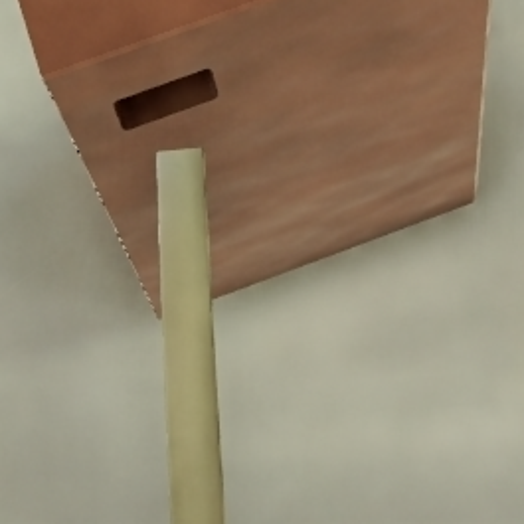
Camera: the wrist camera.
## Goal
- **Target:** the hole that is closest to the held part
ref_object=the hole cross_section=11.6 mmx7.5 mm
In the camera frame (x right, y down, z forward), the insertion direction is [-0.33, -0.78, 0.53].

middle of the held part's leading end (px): (180, 152)
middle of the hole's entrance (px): (166, 99)
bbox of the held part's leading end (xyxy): [155, 145, 204, 159]
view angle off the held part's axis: 64°
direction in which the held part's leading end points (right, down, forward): [-0.12, -0.83, 0.54]
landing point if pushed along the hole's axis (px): (165, 110)
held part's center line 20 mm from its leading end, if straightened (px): (238, 316)
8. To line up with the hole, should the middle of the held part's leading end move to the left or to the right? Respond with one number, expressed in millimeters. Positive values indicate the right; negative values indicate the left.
0.5
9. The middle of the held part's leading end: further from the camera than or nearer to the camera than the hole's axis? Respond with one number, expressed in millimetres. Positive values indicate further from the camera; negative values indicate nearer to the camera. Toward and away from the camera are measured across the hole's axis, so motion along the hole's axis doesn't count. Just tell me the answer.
2.2
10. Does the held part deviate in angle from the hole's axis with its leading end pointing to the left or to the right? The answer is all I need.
right
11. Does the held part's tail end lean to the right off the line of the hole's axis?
no
